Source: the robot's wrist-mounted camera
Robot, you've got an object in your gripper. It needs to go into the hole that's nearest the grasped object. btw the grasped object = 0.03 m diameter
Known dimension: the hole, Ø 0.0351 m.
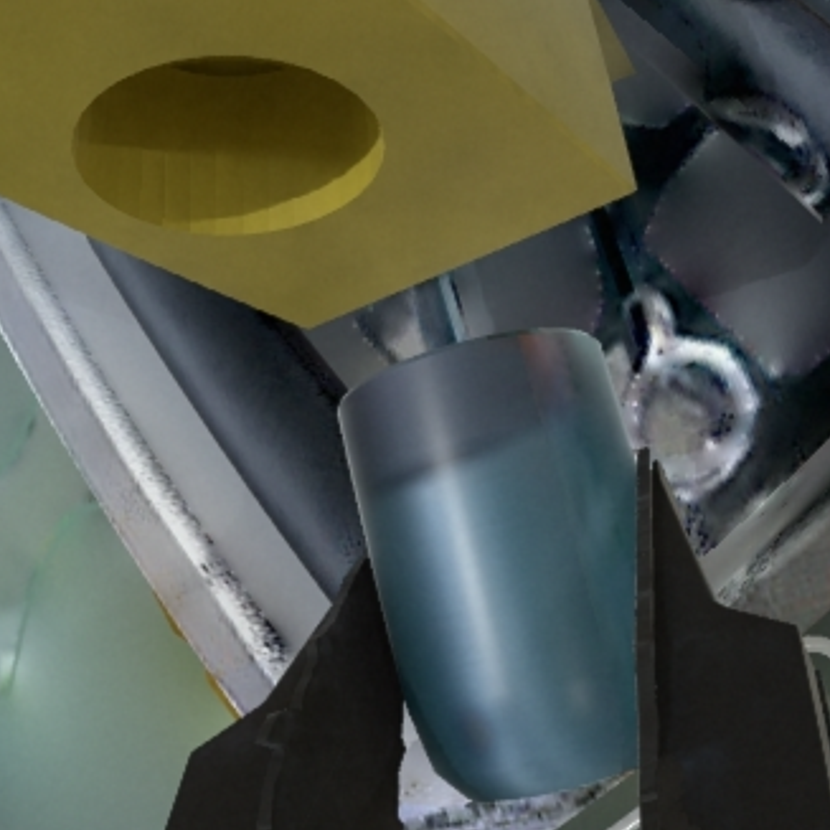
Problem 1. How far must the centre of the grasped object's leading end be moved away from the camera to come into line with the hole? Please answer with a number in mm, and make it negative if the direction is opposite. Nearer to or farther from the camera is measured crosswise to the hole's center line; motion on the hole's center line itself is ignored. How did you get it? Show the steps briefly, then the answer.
Leading end at (468, 378), hole at (227, 156)
Gap along the axis ≈ 24.0 mm
Pushed straight in, it lands at (444, 194)
Its miss has a component of 52.6 px away from the camera
Scale that way ≈ 4.65 px/mm
Offset = 52.6 / 4.65 = 11.3 mm
Answer: -11.3
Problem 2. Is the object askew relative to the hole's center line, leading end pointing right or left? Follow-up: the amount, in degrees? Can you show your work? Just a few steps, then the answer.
Leading end at (468, 378)
30 mm back along its center line: (539, 641)
If it were straight, that would be at (505, 647)
The difference has a component of 37.1 px right
At about 9.63 px/mm, that's 37.1 / 9.63 = 3.9 mm
Its tail end leans asin(3.9 / 30) = 7° that way, so its leading end points left
Answer: left, 7°
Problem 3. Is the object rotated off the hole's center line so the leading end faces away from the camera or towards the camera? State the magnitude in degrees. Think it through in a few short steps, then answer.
If it were straight, the object would be seen about 70° from end-on
It's seen about 75° from end-on
Its tail end leans 75 - 70 = 5° away from the camera, so its leading end points towards the camera
Answer: towards, 5°
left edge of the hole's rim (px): (76, 169)
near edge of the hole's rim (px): (205, 56)
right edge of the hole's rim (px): (385, 145)
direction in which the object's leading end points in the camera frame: [-0.24, -0.88, 0.41]
